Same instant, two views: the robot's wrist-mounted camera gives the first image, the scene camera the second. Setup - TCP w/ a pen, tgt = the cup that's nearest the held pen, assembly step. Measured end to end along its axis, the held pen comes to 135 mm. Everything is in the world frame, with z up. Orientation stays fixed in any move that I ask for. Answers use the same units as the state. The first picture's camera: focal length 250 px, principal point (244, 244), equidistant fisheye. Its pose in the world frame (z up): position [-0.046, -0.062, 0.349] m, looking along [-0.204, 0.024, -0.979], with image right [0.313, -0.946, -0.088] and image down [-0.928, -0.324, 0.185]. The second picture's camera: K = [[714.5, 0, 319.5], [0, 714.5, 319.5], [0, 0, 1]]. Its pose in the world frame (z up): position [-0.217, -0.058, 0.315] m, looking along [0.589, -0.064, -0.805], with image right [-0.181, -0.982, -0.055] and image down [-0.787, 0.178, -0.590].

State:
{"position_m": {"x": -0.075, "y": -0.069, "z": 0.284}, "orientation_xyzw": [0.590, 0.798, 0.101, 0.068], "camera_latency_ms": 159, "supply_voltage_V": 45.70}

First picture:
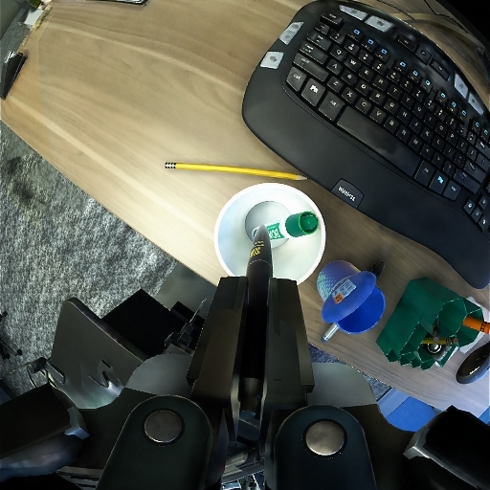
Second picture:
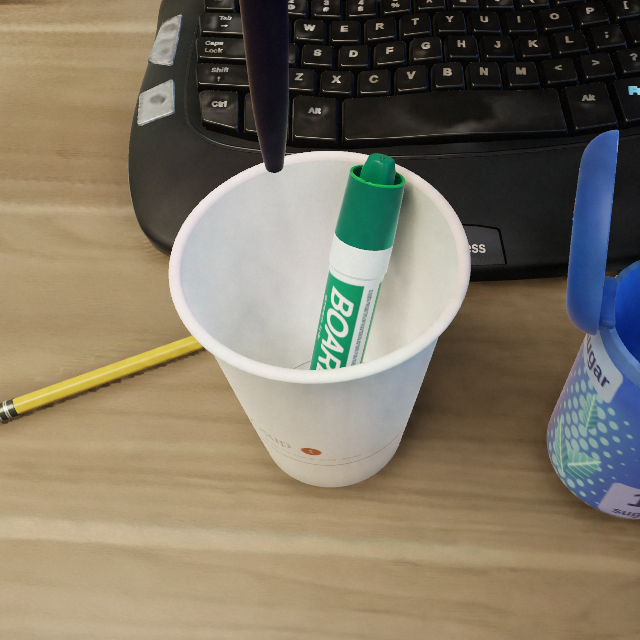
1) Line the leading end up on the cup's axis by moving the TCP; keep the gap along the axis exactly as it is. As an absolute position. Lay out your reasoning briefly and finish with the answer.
Now at {"x": -0.075, "y": -0.069, "z": 0.284}
Move by {"x": -0.010, "y": -0.009, "z": 0.000}
x: -0.075 - 0.010 = -0.085
y: -0.069 - 0.009 = -0.078
z: 0.284 + 0.000 = 0.284
Final answer: {"x": -0.085, "y": -0.078, "z": 0.284}
